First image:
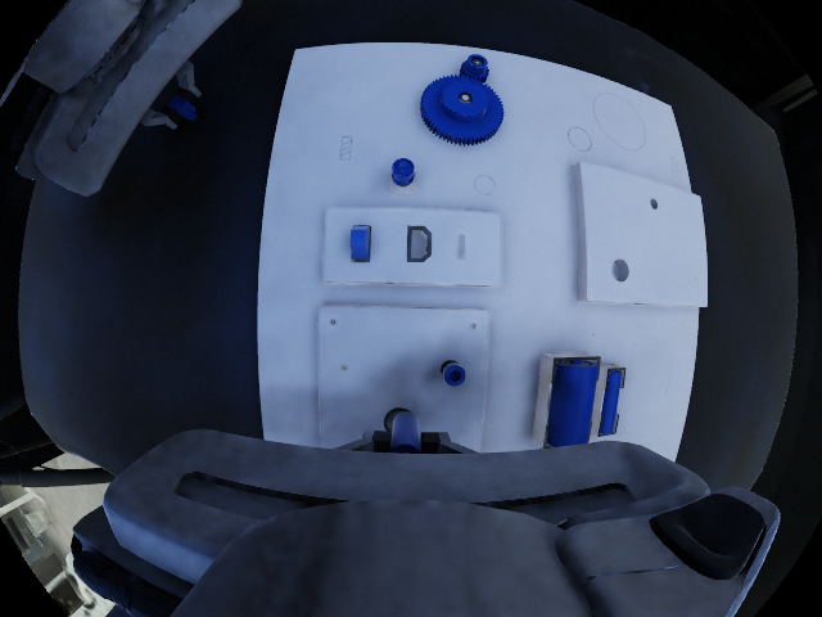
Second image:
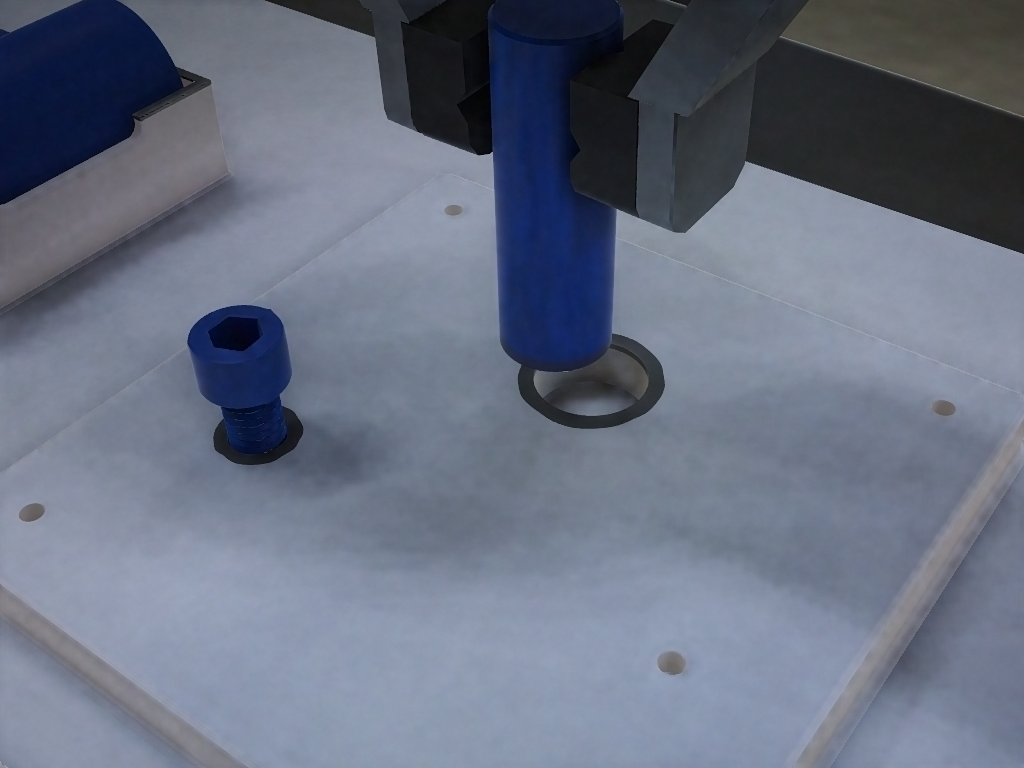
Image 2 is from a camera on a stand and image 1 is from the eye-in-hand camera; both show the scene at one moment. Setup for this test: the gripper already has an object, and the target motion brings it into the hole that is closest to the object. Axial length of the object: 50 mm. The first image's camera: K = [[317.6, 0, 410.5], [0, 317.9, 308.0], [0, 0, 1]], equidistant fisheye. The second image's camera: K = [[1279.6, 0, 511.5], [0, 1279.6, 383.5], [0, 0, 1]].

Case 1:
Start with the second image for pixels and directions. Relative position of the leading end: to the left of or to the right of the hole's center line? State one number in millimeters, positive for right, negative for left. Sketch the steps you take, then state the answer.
Leading end at (555, 338), hole at (590, 377)
Gap along the axis ≈ 8.2 mm
Pushed straight in, it lands at (555, 381)
Its miss has a component of 35.0 px left
Scale that way ≈ 6.74 px/mm
Offset = 35.0 / 6.74 = 5.2 mm
Answer: -5.2

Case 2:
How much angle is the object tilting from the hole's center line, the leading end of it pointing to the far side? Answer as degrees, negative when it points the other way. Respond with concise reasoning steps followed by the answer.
Leading end at (555, 338)
50 mm back along its center line: (555, 10)
If it were straight, that would be at (554, 8)
The difference has a component of 2.3 px to the near side
At about 3.64 px/mm, that's 2.3 / 3.64 = 0.6 mm
Its rear end leans asin(0.6 / 50) = 1° that way, so its leading end points to the far side
Answer: 1

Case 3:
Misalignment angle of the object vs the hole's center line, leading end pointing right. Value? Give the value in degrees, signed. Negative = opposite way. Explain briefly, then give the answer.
Leading end at (555, 338)
50 mm back along its center line: (555, 10)
If it were straight, that would be at (554, 8)
The difference has a component of 0.7 px right
At about 8.45 px/mm, that's 0.7 / 8.45 = 0.1 mm
Its rear end leans asin(0.1 / 50) = 0° that way
Answer: 0

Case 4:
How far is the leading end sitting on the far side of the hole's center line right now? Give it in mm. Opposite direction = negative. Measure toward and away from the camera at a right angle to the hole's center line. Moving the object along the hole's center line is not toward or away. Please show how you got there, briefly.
The second image: leading end at (555, 338), hole at (590, 377)
The first image: leading end at (405, 422), hole at (400, 423)
Let g be the gap along the axis, d the offset away from the second image's camera, and s the offset to the right in the second image
s ≈ -5.2 mm
In the second image it looks 5.5 mm out along the axis: 0.76 g + 0.65 d + 0.01 s = 5.5
In the first image it looks 3.6 mm across the axis (right is positive): 0.58 d - 0.82 s = 3.6
Solving: g = 8.3 mm, d = -1.1 mm
Answer: -1.1
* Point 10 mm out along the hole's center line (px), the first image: (400, 429)
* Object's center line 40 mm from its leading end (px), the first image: (405, 449)
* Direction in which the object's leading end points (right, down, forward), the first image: [-0.01, -0.01, 1.00]
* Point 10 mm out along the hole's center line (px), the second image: (592, 324)
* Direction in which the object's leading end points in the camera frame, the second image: [0.02, 0.75, 0.66]
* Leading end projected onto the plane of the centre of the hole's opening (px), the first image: (405, 418)
